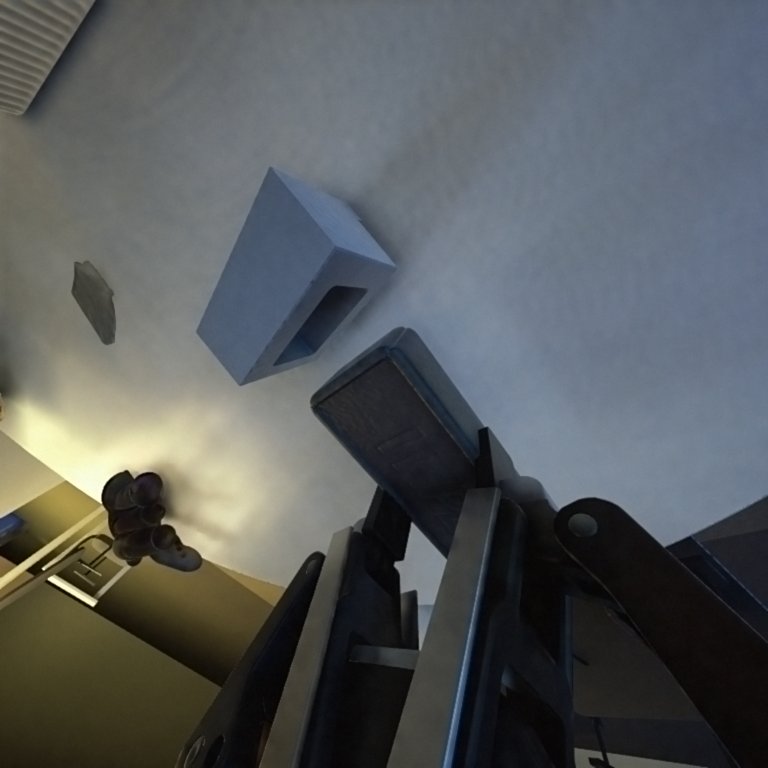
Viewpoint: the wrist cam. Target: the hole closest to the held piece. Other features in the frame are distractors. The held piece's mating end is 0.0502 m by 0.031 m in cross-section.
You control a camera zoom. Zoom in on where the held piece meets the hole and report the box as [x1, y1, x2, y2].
[150, 170, 620, 640]
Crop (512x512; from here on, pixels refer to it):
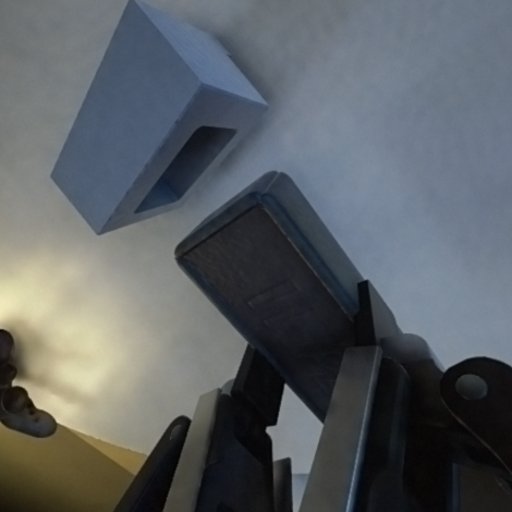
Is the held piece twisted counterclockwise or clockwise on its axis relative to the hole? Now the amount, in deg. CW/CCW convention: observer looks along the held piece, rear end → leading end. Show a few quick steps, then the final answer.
Across its leading end, its midline runs from (188, 233) to (265, 176)
Matched to the hole, that would run from (187, 233) to (265, 176)
So it's rolled about 1° counterclockwise
Final answer: Counterclockwise, 1°
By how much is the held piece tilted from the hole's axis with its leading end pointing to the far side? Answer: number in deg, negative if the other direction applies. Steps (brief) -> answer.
If it were straight, the held piece would be seen about 80° from end-on
It's seen about 94° from end-on
Its rear end leans 94 - 80 = 14° to the far side, so its leading end points to the near side
Final answer: -14
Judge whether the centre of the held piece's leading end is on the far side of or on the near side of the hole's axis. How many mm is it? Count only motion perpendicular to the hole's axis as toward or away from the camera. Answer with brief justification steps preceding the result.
Leading end at (222, 207), hole at (186, 171)
Gap along the axis ≈ 24.3 mm
Pushed straight in, it lands at (183, 159)
Its miss has a component of 11.2 px to the near side
Scale that way ≈ 0.91 px/mm
Offset = 11.2 / 0.91 = 12.3 mm
Final answer: Near side, 12.3 mm
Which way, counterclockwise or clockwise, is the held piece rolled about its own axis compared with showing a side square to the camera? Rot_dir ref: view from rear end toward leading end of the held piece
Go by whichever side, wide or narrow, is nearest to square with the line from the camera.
Counterclockwise
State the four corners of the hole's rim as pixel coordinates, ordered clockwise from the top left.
(198, 125), (240, 129), (178, 201), (131, 215)
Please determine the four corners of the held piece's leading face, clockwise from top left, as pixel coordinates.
(169, 251), (203, 218), (274, 165), (253, 189)
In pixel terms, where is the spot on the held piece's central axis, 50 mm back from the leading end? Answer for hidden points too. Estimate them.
(296, 298)
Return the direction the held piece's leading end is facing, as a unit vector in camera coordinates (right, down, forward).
[-0.61, -0.76, -0.21]
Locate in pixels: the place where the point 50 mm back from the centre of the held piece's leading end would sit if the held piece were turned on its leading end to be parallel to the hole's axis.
(304, 307)
